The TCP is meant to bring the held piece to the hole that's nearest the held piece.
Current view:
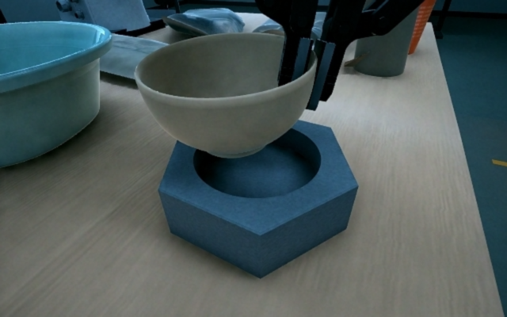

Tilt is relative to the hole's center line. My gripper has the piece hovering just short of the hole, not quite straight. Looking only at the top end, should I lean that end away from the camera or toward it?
Away from the camera.
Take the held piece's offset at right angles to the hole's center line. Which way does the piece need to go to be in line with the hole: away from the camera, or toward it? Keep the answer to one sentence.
It needs to go toward the camera.
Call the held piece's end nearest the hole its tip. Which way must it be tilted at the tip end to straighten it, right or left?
left
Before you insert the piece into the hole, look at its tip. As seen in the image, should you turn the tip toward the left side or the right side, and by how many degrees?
The left side, 2 degrees
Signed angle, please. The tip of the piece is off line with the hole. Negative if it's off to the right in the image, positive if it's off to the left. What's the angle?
-2°
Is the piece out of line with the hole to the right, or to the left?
left
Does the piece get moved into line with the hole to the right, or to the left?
right
